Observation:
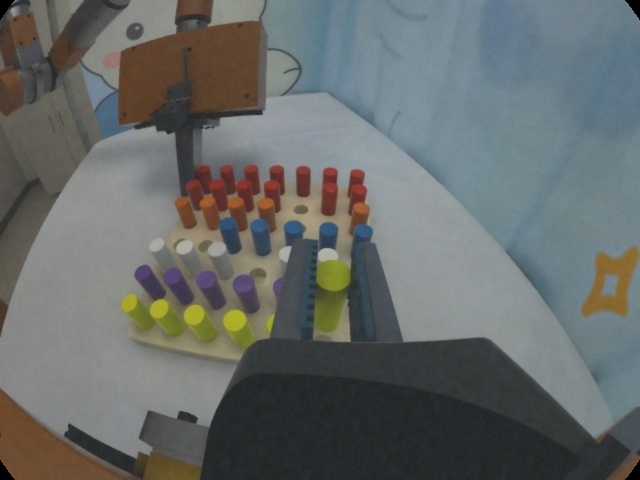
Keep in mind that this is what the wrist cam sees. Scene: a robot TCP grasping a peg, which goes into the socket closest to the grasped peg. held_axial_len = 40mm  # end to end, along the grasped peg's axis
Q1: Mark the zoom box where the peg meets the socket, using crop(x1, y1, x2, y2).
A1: crop(240, 230, 380, 370)
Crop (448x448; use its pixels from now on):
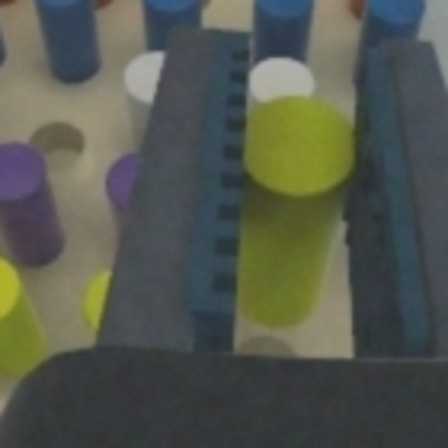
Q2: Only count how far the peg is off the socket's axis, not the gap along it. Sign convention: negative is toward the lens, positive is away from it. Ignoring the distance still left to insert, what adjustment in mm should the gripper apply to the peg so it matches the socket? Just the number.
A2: 4.1
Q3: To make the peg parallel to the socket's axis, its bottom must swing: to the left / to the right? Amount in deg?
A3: 0°
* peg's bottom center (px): [275, 288]
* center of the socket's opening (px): [264, 367]
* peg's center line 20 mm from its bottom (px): [285, 226]
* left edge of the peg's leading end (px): [230, 281]
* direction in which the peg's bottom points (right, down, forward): [-0.04, 0.67, 0.74]
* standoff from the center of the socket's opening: 47.2 mm
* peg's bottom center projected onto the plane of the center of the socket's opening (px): [262, 385]
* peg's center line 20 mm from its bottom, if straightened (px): [284, 225]
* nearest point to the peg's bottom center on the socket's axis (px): [279, 265]
